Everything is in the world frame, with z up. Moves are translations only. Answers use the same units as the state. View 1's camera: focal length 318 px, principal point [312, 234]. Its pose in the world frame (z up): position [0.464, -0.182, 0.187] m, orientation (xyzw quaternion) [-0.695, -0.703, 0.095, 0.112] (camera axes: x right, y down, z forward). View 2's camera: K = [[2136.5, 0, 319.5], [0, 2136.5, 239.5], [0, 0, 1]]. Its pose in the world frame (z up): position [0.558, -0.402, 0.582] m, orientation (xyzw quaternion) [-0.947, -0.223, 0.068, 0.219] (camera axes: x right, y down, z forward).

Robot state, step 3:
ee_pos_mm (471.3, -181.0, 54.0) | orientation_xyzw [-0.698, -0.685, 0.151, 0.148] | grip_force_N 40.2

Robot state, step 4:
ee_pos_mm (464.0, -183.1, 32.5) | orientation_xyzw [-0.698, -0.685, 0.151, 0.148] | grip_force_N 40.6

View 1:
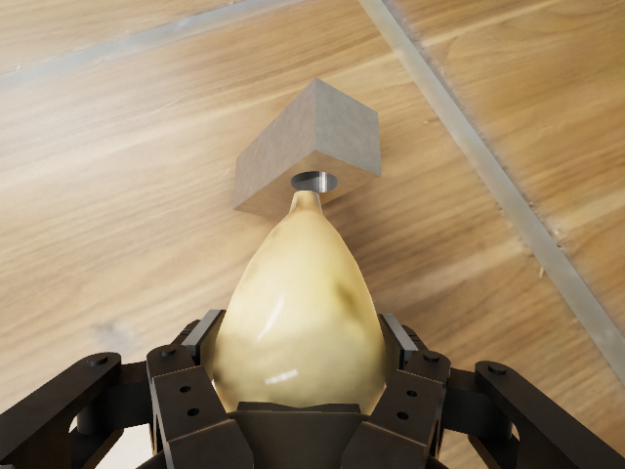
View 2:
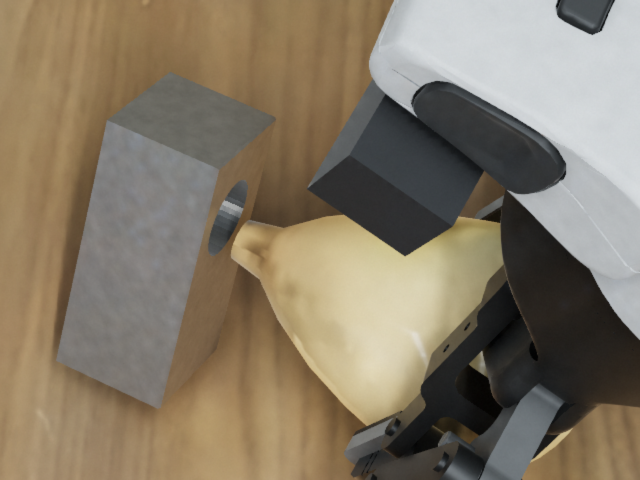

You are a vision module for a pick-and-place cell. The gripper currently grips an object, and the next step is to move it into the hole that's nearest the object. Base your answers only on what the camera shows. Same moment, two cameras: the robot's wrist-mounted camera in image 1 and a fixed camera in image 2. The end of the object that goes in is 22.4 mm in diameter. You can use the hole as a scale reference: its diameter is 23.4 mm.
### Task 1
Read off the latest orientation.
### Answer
[-0.698, -0.685, 0.151, 0.148]
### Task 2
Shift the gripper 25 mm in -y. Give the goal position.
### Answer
(464.0, -208.1, 32.5)
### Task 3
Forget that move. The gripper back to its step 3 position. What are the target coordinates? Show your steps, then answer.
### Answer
Now at (464.0, -183.1, 32.5)
Move by (7.3, 2.1, 21.5)
x: 464.0 + 7.3 = 471.3
y: -183.1 + 2.1 = -181.0
z: 32.5 + 21.5 = 54.0
=> (471.3, -181.0, 54.0)
